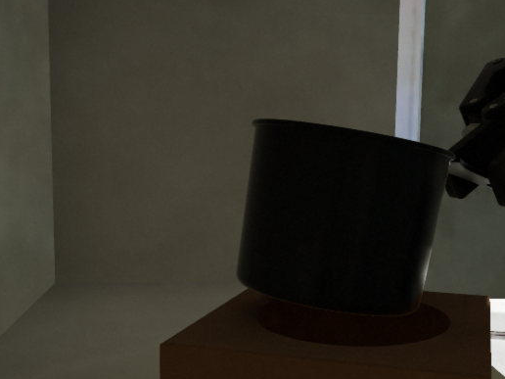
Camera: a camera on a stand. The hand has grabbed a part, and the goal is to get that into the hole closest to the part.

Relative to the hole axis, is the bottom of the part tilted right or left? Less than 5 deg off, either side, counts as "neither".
Left
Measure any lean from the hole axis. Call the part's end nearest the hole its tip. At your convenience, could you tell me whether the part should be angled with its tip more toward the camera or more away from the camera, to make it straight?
Away
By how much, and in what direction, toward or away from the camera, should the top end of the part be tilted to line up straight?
5° toward the camera
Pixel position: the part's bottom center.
[326, 295]
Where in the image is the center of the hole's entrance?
[352, 315]
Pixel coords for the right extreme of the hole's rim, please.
[449, 318]
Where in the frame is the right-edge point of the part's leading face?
[415, 311]
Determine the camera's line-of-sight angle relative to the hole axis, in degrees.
75 deg
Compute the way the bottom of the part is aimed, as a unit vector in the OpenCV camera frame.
[-0.17, 0.98, 0.04]
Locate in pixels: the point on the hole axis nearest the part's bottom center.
[353, 297]
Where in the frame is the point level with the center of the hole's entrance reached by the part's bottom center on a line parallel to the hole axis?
[326, 313]
